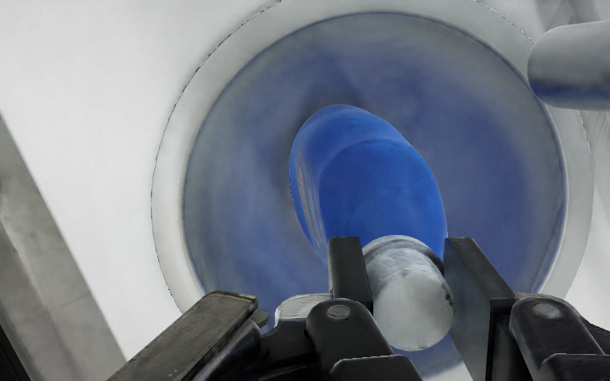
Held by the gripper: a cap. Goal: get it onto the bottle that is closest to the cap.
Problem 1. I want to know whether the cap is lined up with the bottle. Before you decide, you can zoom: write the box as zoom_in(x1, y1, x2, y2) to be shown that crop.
zoom_in(270, 160, 460, 350)
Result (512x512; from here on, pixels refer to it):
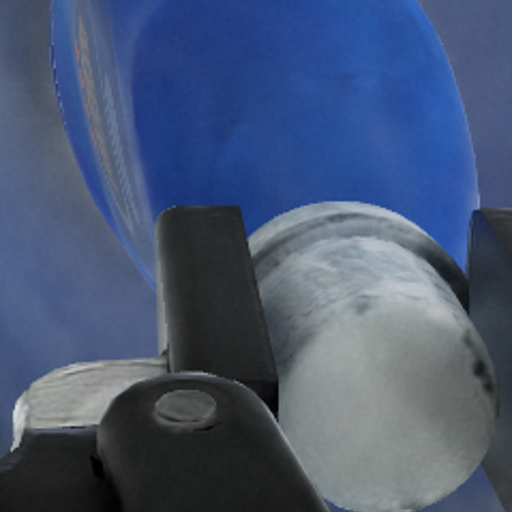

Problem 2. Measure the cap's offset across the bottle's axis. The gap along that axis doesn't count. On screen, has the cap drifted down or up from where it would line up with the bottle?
Down

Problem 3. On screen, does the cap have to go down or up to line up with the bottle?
Up

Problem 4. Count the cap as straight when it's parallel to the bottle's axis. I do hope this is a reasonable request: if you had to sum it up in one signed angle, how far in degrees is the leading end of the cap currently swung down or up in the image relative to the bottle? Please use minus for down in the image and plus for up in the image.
-3°
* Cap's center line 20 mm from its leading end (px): (377, 392)
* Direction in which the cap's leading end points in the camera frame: [-0.05, -0.13, 0.99]

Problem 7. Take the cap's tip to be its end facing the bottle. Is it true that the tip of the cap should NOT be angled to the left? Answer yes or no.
no

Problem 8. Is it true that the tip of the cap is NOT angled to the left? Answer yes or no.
yes
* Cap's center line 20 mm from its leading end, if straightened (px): (384, 402)
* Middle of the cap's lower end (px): (335, 330)
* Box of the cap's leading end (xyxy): [203, 200, 467, 458]

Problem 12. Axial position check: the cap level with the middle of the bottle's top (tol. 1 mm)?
No
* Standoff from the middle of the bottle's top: 28.2 mm

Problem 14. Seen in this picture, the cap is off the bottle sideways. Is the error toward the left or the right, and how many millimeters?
Toward the left, 7.2 mm

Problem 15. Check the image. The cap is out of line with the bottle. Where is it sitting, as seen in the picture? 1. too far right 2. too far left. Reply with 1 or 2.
2
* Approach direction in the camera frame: [-0.08, -0.18, 0.98]
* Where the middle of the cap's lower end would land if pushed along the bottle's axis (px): (282, 251)
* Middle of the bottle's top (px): (346, 244)
